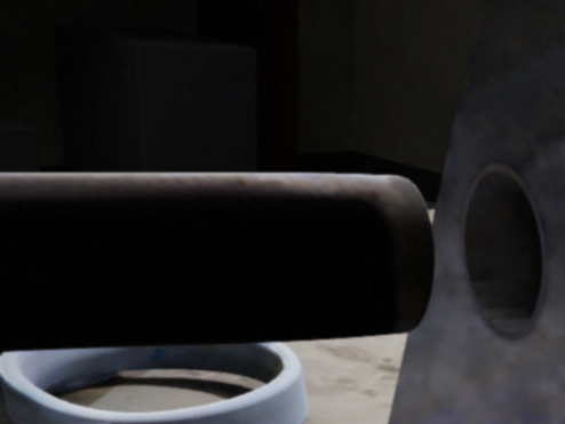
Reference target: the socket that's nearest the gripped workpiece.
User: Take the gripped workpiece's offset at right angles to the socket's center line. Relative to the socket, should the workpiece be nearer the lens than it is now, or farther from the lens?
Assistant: Nearer
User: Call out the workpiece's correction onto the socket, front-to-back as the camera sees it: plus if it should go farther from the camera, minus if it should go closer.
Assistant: -4.3 mm
